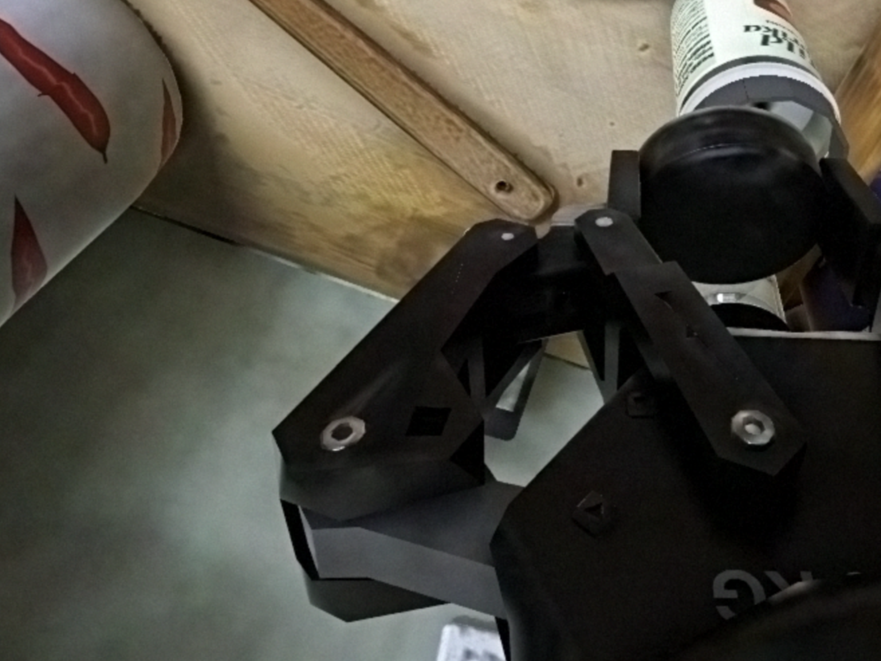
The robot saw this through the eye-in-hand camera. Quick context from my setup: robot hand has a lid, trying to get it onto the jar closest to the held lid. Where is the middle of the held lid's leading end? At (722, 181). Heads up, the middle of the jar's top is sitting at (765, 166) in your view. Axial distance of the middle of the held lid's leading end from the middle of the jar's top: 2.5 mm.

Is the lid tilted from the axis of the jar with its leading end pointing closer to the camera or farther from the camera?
closer
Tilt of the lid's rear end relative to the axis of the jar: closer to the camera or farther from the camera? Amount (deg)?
farther, 4°
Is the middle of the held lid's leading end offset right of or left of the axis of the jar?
left
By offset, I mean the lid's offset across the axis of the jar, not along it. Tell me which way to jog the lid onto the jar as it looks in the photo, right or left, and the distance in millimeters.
Right, 12.1 millimeters
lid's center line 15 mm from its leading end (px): (729, 219)
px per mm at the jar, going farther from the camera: 2.9
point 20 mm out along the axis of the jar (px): (777, 214)
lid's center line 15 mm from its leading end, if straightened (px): (728, 217)
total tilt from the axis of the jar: 4°
